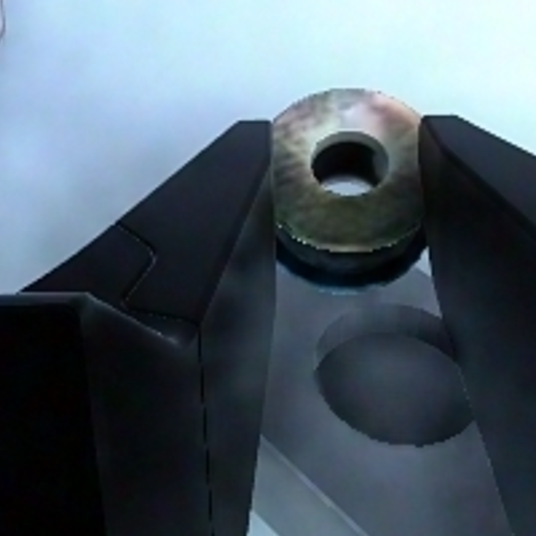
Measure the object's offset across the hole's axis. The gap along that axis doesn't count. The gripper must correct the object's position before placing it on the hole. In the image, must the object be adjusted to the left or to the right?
To the right

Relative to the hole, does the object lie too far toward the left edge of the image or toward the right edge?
It lies too far toward the left edge.

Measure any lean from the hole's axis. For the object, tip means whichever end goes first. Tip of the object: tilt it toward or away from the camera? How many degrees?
Toward, 18°

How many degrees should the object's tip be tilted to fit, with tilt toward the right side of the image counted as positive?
-3°
